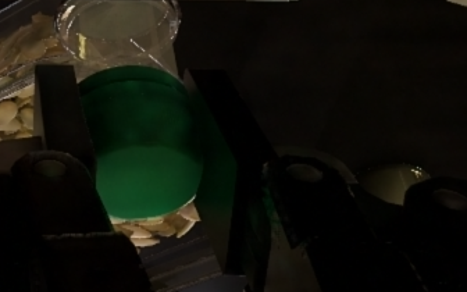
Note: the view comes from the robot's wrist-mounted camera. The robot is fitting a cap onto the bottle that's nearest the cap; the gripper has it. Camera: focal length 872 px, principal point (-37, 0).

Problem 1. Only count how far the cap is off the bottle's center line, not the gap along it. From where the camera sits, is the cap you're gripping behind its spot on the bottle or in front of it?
Behind
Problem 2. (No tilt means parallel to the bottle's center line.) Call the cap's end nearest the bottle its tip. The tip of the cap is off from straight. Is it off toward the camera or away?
away
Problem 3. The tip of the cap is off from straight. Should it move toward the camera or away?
toward
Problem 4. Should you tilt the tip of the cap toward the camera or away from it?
toward
